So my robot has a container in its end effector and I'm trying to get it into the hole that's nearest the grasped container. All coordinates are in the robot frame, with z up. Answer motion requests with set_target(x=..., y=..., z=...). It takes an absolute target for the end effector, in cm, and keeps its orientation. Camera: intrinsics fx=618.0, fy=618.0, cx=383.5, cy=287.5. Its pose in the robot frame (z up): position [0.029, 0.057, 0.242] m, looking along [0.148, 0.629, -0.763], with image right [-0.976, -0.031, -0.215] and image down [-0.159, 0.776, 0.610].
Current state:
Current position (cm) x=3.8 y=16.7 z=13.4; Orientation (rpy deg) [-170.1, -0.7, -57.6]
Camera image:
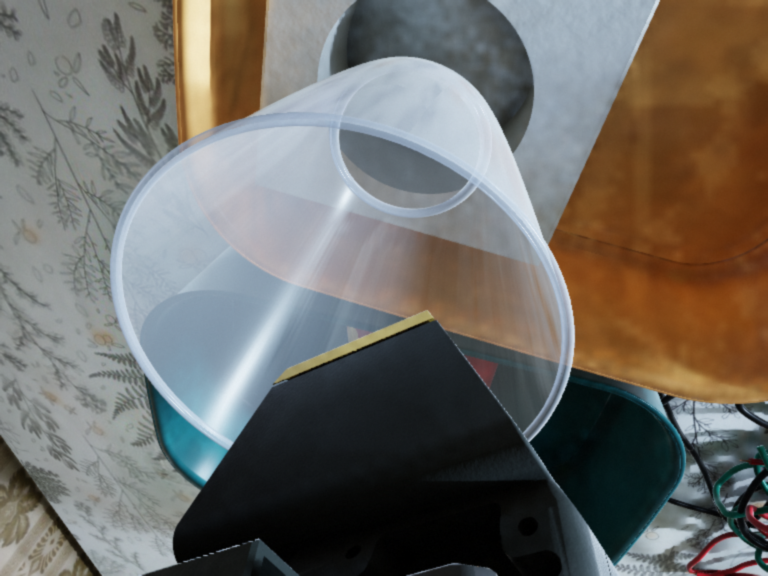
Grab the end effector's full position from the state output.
x=3.8 y=16.7 z=13.4
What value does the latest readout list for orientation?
[-170.1, -0.7, -57.6]
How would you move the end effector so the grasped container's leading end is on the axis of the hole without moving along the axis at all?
set_target(x=3.7, y=15.8, z=13.4)
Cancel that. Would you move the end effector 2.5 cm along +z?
set_target(x=3.8, y=16.7, z=15.9)
